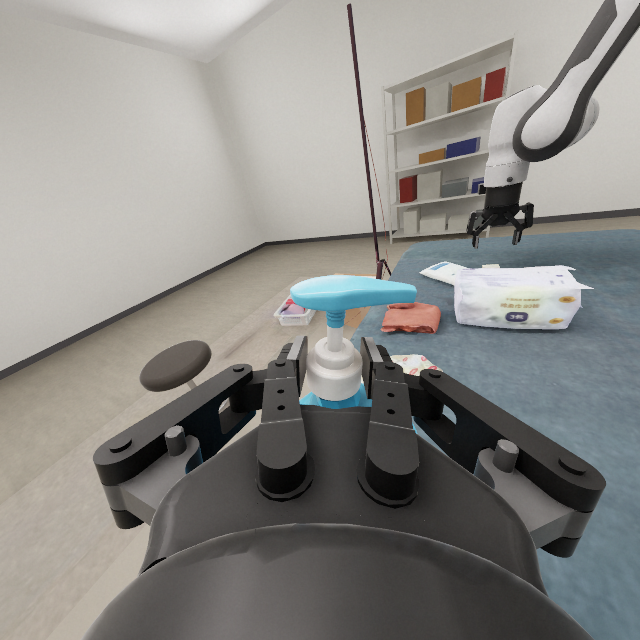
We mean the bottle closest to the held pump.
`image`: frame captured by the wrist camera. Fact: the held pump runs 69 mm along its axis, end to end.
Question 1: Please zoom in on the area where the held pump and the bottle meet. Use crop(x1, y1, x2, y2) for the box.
crop(220, 210, 430, 420)
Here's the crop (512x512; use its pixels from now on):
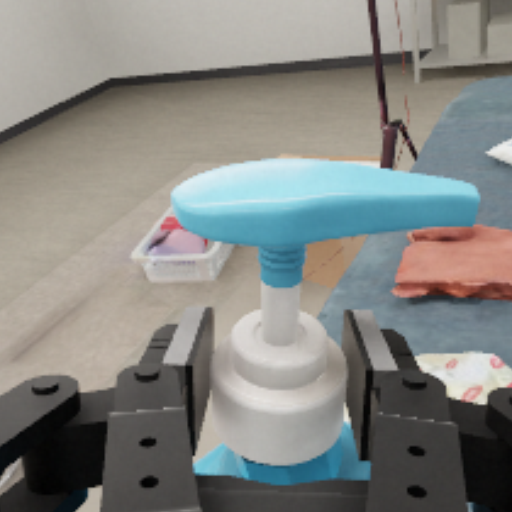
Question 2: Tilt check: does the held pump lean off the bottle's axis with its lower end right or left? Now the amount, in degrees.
left, 12°
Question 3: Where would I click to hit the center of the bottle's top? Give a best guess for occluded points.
(281, 424)
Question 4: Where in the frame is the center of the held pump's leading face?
(277, 412)
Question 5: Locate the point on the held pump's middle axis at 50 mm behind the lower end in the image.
(281, 251)
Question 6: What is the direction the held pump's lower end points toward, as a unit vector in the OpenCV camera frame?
[0.01, 0.86, 0.51]
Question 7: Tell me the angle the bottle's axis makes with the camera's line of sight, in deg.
44°
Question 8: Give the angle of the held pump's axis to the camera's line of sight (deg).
46°
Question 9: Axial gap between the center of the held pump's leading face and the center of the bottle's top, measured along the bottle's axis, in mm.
4.3 mm
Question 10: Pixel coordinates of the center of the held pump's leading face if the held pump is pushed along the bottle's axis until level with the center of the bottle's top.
(280, 424)
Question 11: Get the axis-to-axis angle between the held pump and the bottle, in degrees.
12°
